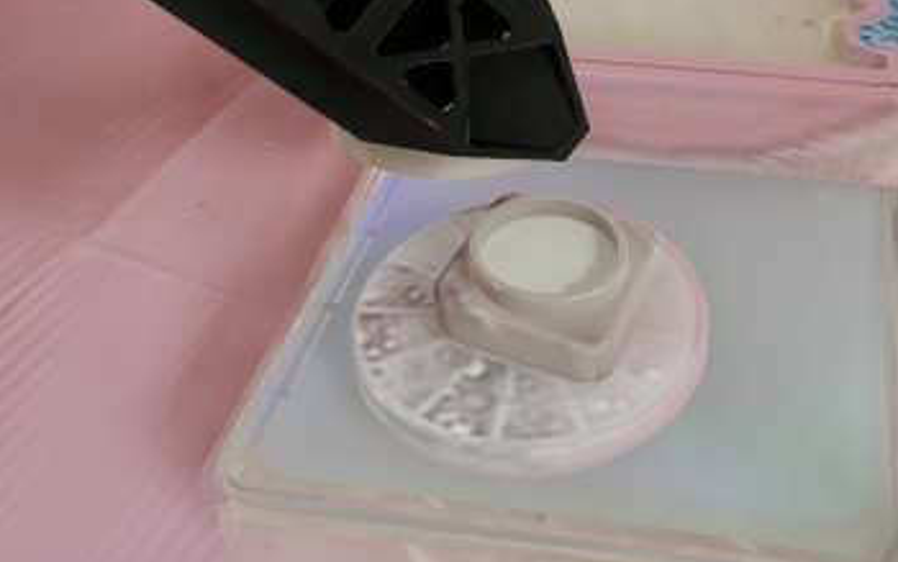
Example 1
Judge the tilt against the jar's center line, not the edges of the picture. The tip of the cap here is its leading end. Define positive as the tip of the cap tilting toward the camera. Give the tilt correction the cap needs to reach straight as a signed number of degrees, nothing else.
-11
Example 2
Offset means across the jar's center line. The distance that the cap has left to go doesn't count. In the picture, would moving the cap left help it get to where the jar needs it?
No
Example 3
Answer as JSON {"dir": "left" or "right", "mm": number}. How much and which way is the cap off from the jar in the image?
{"dir": "left", "mm": 15.0}
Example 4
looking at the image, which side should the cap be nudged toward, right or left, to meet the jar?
right
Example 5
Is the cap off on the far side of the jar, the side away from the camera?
No
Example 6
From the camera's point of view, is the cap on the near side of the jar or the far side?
The near side.
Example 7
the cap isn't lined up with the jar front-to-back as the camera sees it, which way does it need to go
back, away from the camera
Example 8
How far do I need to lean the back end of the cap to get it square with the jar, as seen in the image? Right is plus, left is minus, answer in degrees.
-4°
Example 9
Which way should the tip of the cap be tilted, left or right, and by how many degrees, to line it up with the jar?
Right, 4 degrees
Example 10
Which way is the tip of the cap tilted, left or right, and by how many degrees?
Left, 4 degrees
